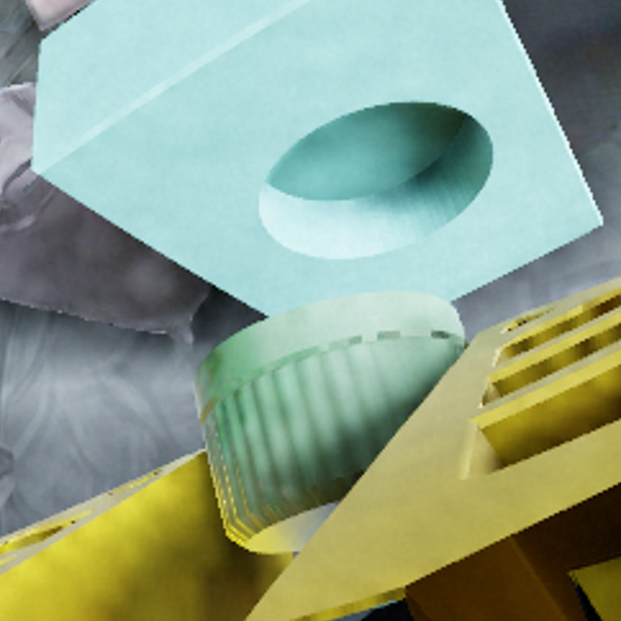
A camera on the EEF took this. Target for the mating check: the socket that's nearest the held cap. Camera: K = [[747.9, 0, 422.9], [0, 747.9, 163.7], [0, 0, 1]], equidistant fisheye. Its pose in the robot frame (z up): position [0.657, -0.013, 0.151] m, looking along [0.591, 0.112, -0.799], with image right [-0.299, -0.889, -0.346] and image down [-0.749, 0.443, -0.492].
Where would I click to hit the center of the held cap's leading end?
[328, 361]
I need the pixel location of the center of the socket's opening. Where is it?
[379, 188]
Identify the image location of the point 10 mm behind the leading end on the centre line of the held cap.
[355, 450]
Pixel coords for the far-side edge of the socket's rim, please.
[392, 250]
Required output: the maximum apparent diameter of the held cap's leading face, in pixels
274 px
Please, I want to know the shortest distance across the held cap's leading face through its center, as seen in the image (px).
103 px
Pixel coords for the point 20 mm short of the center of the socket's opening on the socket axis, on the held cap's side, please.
[428, 328]
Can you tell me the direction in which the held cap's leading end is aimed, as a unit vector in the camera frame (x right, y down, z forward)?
[-0.32, -0.77, 0.55]
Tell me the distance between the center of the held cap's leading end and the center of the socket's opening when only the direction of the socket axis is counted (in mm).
22 mm
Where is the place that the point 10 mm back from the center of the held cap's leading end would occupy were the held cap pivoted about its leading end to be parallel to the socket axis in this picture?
[353, 449]
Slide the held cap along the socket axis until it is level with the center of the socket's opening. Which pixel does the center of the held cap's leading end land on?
[286, 197]
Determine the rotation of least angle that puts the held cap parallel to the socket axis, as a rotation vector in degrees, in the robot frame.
[0, 3, 0]
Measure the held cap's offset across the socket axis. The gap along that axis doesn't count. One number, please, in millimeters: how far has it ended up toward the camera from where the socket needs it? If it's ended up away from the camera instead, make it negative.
+4 mm
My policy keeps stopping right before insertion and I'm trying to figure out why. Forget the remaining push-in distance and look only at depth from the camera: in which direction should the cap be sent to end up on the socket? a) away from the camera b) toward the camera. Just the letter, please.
a
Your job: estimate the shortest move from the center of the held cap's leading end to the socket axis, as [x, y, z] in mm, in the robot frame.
[0.0, -9.7, -6.8]
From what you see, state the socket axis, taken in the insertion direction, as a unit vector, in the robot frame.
[1.00, 0.00, 0.00]
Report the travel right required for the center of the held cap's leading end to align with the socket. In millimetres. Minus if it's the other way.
11
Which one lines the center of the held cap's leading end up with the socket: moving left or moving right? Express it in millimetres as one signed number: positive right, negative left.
11
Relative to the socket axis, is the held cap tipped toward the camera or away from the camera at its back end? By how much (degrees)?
Away, 2°
